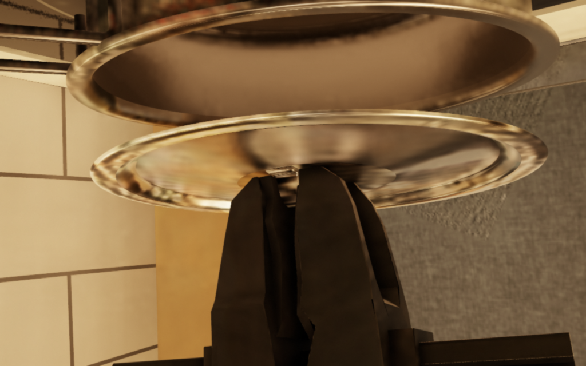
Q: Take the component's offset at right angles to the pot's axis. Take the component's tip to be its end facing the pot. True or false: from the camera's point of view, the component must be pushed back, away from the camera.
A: False
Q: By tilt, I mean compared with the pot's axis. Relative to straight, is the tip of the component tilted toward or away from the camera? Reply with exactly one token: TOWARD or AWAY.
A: AWAY
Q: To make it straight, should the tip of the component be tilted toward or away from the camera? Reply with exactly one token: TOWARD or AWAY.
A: TOWARD
